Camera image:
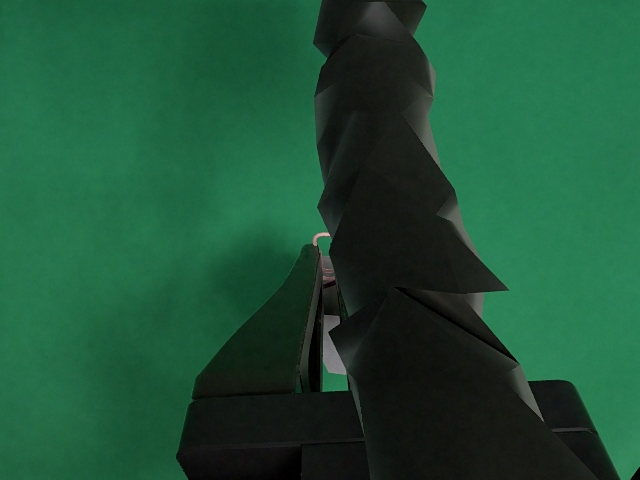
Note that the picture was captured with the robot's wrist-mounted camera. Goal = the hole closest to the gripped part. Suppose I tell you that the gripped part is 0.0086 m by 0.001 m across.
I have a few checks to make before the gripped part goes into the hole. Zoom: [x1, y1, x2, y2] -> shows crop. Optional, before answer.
[270, 210, 390, 330]
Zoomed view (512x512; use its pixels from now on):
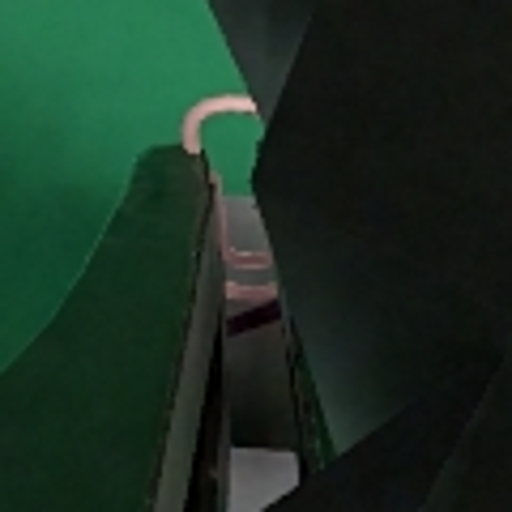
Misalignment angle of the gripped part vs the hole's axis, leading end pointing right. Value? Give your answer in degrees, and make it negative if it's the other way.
-8
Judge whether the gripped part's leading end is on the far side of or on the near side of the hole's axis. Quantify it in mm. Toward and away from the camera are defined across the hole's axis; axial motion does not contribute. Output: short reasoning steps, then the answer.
Leading end at [257, 297], hole at [263, 315]
Gap along the axis ≈ 0.6 mm
Pushed straight in, it lands at [259, 302]
Its miss has a component of 13.3 px to the far side
Scale that way ≈ 8.54 px/mm
Offset = 13.3 / 8.54 = 1.6 mm
Final answer: far side, 1.6 mm
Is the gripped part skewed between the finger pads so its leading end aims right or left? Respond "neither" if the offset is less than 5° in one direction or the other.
neither
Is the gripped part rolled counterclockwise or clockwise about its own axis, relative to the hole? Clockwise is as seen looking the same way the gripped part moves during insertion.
clockwise
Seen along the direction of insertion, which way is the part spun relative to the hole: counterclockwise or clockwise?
It's spun clockwise.
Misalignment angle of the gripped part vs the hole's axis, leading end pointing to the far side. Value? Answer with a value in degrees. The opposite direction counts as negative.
+16
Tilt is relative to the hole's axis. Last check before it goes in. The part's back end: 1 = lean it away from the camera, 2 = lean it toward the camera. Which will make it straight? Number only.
1
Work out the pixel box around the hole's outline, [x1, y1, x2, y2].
[208, 289, 317, 341]
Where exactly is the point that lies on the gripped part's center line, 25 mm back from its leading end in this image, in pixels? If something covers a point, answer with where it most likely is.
[239, 124]
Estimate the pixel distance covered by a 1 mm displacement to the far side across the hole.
8.6
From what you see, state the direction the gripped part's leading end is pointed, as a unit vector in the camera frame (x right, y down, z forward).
[0.07, 0.58, 0.81]
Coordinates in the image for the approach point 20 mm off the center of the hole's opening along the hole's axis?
[193, 144]
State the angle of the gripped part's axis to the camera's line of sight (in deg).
31°
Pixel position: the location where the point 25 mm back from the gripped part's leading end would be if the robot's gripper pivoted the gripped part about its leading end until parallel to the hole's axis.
[168, 79]
